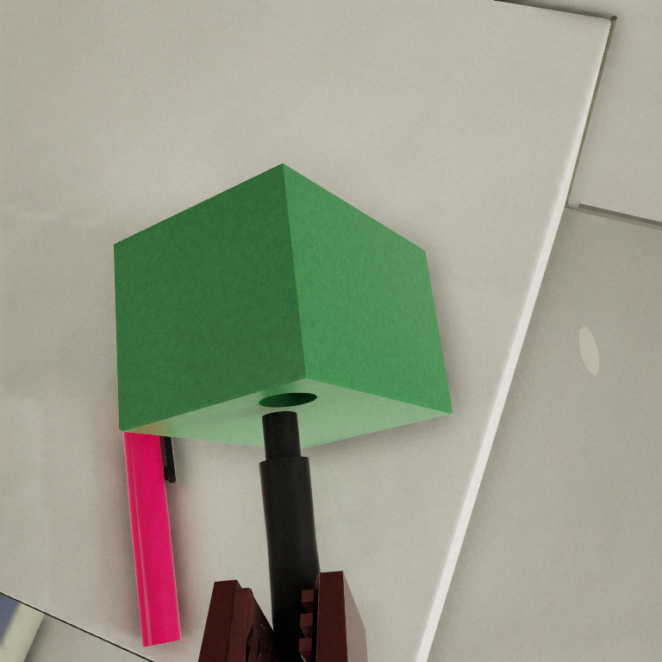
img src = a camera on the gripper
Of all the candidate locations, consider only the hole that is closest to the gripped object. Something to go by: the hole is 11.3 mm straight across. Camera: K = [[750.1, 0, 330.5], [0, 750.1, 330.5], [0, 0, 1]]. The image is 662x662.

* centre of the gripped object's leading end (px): (279, 415)
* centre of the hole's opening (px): (287, 400)
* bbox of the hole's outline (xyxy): [258, 392, 317, 407]
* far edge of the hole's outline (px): (288, 406)
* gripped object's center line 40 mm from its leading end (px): (300, 634)
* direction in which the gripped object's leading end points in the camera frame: [-0.12, -0.94, 0.32]
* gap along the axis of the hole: 2.1 mm
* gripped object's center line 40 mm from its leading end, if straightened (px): (300, 633)
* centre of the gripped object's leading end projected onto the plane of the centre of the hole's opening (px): (278, 405)

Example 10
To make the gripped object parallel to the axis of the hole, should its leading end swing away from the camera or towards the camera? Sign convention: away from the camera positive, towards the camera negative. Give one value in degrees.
-1

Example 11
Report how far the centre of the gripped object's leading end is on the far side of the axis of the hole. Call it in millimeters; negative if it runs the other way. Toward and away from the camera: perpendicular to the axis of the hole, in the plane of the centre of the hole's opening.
3.4
